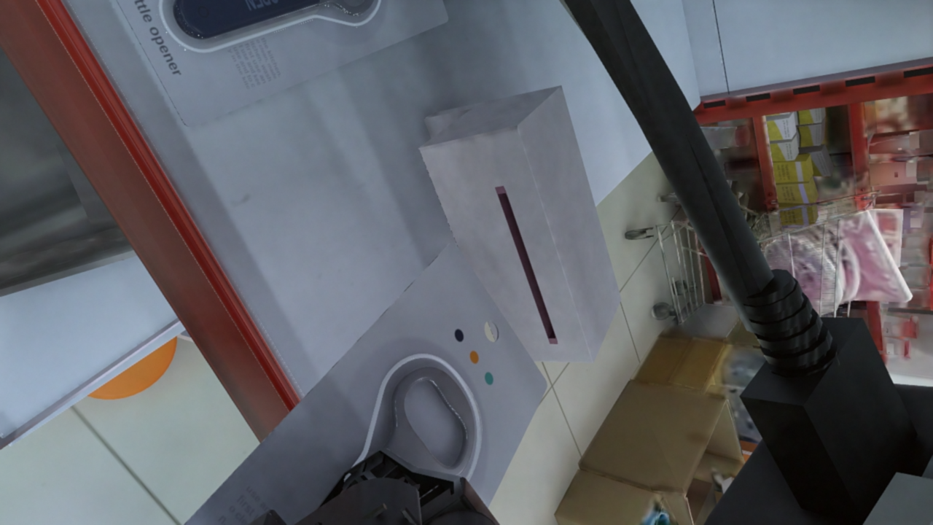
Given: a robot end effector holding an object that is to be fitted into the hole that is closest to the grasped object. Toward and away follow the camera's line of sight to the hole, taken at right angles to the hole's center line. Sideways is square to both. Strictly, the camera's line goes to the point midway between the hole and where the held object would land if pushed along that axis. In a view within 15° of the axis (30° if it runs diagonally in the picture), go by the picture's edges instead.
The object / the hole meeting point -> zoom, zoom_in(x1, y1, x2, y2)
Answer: zoom_in(320, 70, 750, 500)
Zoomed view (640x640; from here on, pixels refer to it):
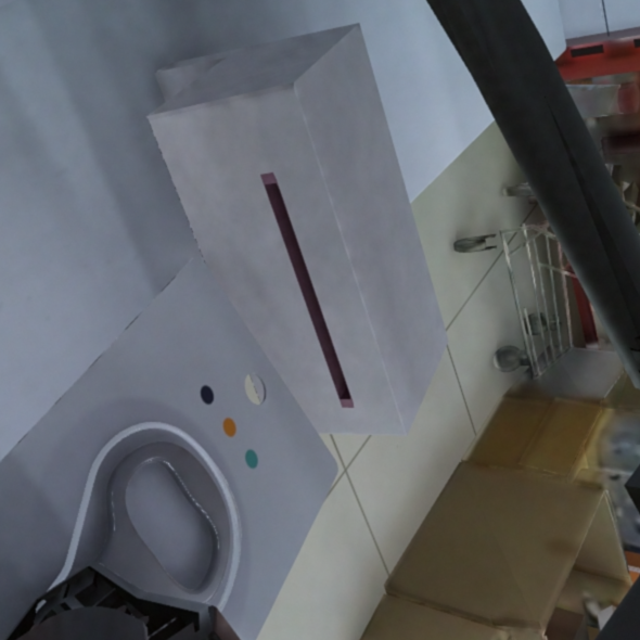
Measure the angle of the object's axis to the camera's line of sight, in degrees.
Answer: 43.0
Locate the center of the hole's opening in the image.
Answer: [310, 297]
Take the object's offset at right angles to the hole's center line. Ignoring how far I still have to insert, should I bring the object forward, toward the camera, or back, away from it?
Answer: I should bring it back.
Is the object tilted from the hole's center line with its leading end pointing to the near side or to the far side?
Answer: far side
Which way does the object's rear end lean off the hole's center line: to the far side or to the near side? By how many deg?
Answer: 1.7° to the near side
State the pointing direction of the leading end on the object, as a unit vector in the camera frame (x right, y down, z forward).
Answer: [0.42, -0.50, 0.76]
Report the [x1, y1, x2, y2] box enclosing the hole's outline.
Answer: [264, 182, 351, 399]
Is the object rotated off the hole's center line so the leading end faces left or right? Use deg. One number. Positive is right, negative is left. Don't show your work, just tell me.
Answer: -0.4
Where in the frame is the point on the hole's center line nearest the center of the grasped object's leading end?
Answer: [263, 366]
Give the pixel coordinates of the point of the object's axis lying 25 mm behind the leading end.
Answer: [232, 422]
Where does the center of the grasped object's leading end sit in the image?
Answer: [271, 364]
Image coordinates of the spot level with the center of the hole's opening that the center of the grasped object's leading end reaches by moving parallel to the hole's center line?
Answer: [317, 296]
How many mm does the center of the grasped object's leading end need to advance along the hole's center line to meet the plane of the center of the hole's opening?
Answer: 34.7 mm
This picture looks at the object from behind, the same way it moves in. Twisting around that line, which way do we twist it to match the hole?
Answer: Clockwise.
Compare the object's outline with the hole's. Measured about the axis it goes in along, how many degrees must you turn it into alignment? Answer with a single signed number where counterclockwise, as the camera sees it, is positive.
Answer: -15.0 degrees
